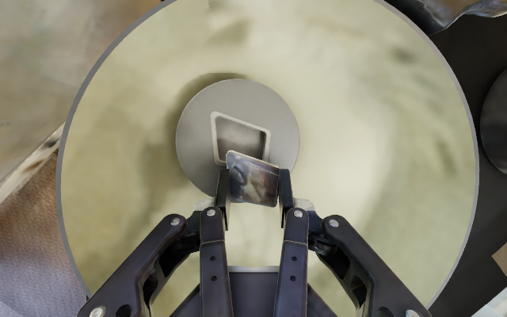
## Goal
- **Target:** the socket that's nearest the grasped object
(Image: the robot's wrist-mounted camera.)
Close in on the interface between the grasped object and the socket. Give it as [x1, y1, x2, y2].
[150, 90, 320, 260]
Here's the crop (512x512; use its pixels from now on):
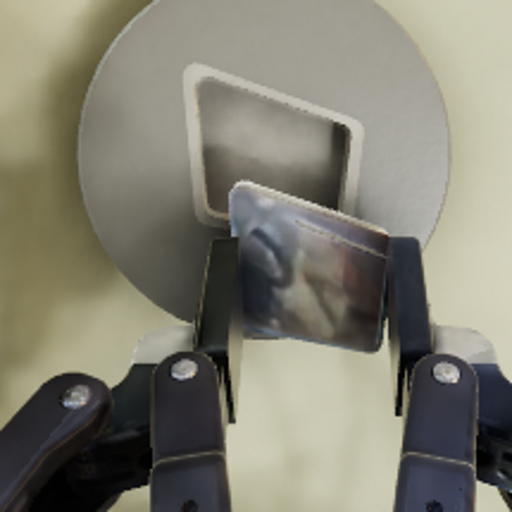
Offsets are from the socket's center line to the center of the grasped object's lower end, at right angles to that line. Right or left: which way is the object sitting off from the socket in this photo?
right
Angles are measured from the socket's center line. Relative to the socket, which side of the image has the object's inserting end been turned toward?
Right
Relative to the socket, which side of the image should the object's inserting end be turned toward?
Left
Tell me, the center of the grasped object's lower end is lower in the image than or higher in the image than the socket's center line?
Lower
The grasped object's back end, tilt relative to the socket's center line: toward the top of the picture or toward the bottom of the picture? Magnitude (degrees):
Up, 1 degree
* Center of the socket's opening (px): (269, 159)
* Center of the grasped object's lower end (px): (305, 259)
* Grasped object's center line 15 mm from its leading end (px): (307, 272)
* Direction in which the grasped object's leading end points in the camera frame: [-0.03, -0.13, 0.99]
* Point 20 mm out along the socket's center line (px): (271, 165)
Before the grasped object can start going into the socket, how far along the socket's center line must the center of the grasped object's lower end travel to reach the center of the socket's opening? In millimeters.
Can't tell exactly when looking along the axis: roughly 0 to 16 mm. A look from the side would help.
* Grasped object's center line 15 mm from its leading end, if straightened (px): (310, 272)
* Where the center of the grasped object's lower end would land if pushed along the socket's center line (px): (304, 255)
